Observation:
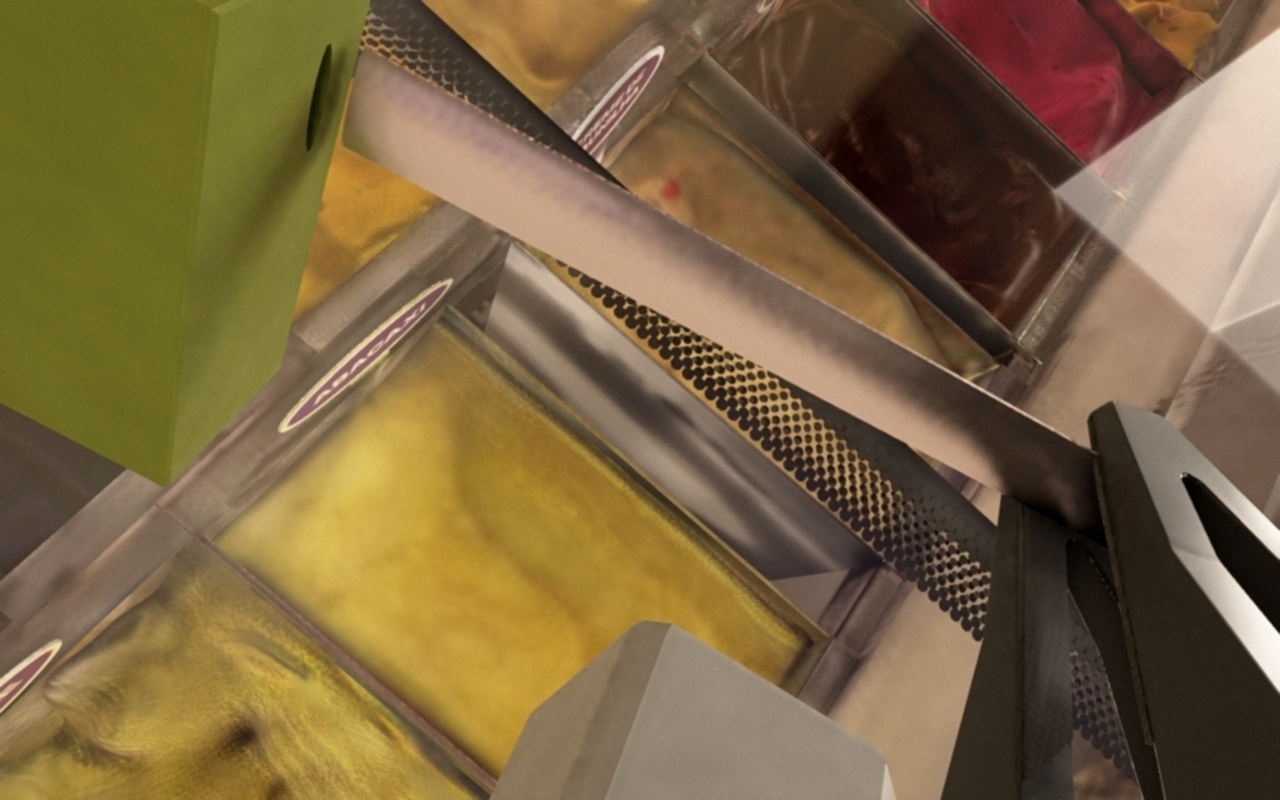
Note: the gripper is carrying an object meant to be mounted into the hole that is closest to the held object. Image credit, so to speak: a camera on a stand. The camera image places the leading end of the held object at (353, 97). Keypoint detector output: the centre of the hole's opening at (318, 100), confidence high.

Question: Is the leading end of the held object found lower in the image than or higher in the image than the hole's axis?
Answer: Higher
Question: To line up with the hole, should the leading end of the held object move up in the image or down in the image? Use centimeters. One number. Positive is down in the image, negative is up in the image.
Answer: 0.3
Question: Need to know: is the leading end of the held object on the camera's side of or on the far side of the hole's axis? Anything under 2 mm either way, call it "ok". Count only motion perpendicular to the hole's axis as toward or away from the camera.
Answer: Far side
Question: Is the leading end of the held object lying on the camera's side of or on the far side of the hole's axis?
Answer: Far side
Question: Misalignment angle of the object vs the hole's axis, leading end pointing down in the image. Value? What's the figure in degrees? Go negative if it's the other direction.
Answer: 3
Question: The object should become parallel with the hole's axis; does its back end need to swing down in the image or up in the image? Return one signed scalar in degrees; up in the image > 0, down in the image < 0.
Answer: -3
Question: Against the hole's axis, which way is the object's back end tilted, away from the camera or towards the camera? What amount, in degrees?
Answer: Away, 4°
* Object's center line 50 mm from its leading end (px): (670, 269)
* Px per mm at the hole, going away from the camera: 2.9
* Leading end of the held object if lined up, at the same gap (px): (334, 109)
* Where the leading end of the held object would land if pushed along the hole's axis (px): (338, 88)
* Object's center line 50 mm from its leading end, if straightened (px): (663, 287)
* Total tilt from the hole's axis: 5°
